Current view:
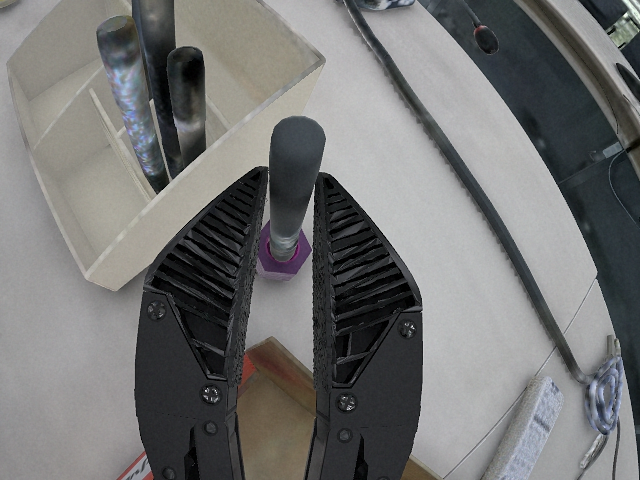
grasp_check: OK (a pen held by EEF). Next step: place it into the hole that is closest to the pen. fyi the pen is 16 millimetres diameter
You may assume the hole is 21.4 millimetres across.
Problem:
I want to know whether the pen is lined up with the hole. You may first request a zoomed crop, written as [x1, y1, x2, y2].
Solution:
[220, 190, 320, 290]
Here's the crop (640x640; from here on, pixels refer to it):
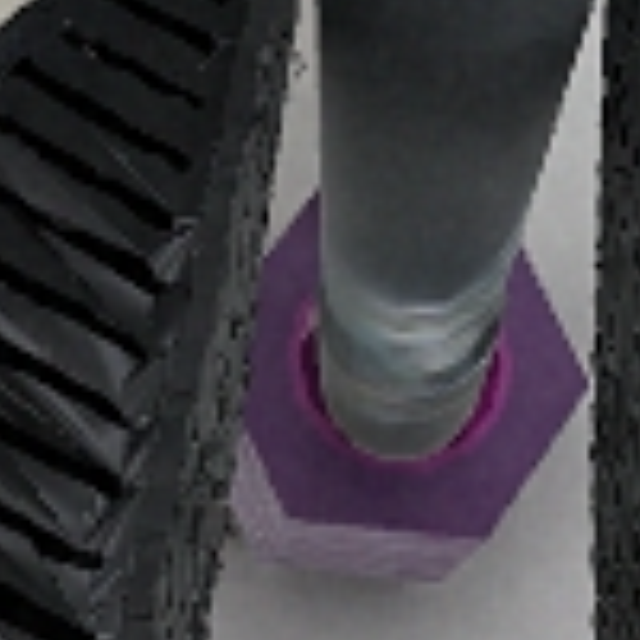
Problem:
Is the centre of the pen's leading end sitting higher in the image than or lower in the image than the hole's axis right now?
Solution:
Lower
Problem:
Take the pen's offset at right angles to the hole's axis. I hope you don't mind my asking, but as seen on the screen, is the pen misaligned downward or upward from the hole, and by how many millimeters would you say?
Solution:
Downward, 4.1 mm
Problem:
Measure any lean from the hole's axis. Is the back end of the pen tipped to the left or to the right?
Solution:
left
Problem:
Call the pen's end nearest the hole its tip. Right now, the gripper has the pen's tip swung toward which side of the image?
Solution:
Right
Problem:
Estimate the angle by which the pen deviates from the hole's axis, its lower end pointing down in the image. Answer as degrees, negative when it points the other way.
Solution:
-4
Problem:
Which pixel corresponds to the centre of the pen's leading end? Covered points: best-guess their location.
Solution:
(398,395)
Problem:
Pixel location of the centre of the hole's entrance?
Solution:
(400,360)
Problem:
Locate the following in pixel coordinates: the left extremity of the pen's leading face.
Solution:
(328,391)
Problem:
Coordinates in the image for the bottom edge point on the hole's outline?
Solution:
(397,460)
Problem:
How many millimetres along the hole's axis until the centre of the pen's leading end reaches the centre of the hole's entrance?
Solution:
1.2 mm
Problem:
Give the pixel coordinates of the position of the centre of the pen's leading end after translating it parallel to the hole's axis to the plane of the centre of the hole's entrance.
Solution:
(396,398)
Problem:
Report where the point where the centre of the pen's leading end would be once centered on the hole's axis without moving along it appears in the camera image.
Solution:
(402,357)
